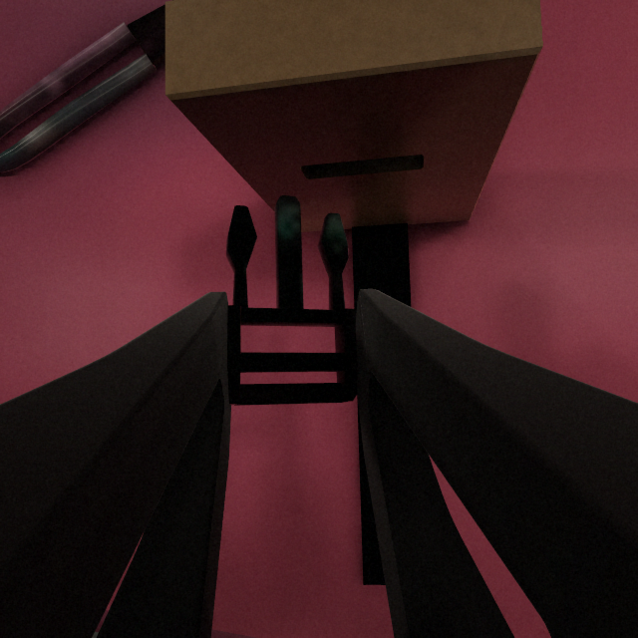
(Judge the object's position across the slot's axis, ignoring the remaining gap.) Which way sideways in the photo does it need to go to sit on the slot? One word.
right
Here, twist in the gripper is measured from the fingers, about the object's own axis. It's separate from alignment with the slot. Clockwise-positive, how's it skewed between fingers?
+12°
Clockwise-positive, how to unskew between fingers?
-12°
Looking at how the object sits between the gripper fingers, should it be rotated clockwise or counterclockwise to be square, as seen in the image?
Counterclockwise
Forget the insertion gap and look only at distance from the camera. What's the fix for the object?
Move it away from the camera.
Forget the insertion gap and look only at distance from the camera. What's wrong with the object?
Too close to the camera.
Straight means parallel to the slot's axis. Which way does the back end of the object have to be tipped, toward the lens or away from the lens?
Away from the lens
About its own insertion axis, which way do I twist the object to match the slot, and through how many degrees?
Counterclockwise, through 26 degrees.
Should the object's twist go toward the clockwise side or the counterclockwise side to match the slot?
counterclockwise
